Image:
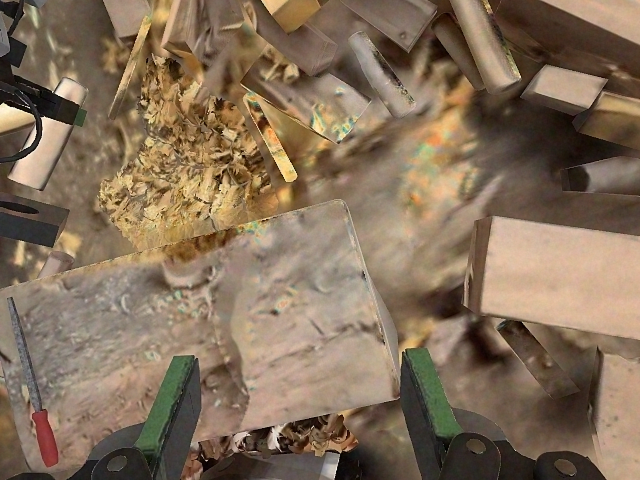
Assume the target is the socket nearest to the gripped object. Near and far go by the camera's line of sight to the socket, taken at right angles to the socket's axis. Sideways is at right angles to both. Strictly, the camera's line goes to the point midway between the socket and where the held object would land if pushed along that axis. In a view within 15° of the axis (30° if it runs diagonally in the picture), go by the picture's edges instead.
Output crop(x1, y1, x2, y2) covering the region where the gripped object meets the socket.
crop(0, 70, 160, 230)
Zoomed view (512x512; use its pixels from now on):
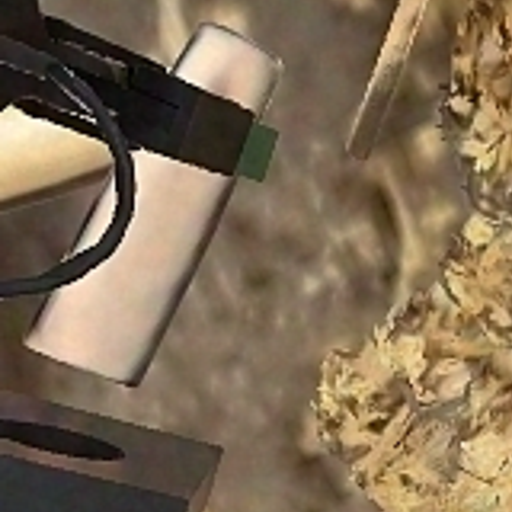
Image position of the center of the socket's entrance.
[57, 440]
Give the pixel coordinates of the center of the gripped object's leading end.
[80, 366]
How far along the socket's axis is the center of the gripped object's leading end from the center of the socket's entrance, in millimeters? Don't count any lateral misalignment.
32.5 mm
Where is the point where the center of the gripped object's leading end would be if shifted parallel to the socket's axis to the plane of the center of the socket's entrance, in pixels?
[59, 440]
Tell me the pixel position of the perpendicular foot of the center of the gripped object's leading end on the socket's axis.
[78, 365]
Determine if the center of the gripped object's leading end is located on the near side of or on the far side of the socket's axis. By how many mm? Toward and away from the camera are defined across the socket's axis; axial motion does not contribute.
Hard to tell from this view: somewhere between 10.0 mm to the near side and 15.0 mm to the far side. A closer look or another angle would help.
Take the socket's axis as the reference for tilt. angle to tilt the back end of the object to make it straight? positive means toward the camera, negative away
+7°
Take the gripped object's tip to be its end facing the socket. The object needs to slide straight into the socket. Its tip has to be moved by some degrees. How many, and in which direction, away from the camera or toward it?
7 degrees, away from the camera.
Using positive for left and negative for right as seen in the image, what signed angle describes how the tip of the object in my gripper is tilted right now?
9°
